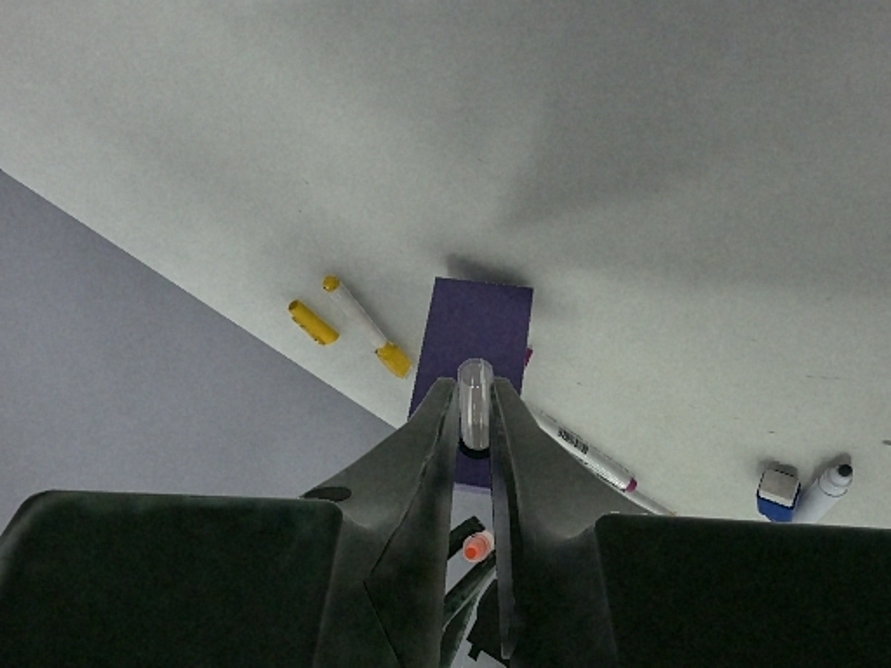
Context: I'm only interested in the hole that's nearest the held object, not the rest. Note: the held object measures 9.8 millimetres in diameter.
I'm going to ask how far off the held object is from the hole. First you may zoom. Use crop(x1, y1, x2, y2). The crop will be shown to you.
crop(430, 320, 610, 500)
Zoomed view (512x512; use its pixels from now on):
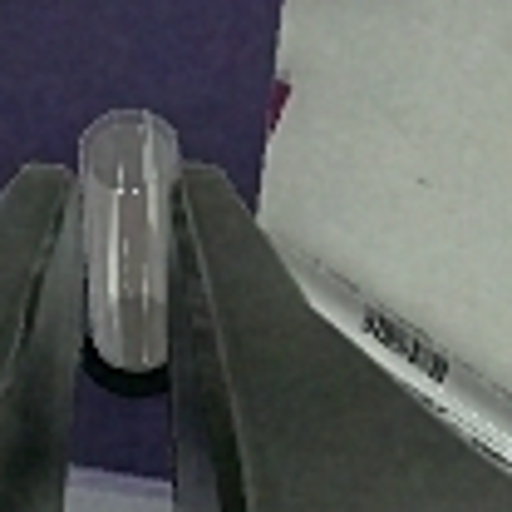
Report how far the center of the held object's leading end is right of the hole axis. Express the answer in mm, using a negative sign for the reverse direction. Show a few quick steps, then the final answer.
Leading end at (136, 329), hole at (137, 332)
Gap along the axis ≈ 1.7 mm
Pushed straight in, it lands at (136, 332)
Its miss has a component of 0.2 px left
Scale that way ≈ 9.06 px/mm
Offset = 0.2 / 9.06 = 0.0 mm
So: 0.0
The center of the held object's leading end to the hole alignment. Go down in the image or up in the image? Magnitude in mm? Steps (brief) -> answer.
Leading end at (136, 329), hole at (137, 332)
Gap along the axis ≈ 1.7 mm
Pushed straight in, it lands at (136, 332)
Its miss has a component of 0.4 px down in the image
Scale that way ≈ 9.1 px/mm
Offset = 0.4 / 9.1 = 0.0 mm
So: 0.0 mm
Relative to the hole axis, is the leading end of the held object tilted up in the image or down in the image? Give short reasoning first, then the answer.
Leading end at (136, 329)
30 mm back along its center line: (130, 177)
If it were straight, that would be at (130, 260)
The difference has a component of 85.9 px up in the image
At about 10.53 px/mm, that's 85.9 / 10.53 = 8.2 mm
Its back end leans asin(8.2 / 30) = 16° that way, so its leading end points down in the image
So: down
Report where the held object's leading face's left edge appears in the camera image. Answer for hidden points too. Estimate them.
(91, 330)
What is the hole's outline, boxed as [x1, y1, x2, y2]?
[72, 267, 202, 398]
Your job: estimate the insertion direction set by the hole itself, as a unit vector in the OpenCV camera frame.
[0.07, 0.38, 0.92]
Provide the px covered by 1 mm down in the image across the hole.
9.1
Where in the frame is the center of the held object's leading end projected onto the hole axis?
(136, 329)
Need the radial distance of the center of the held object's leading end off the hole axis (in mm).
0.0 mm
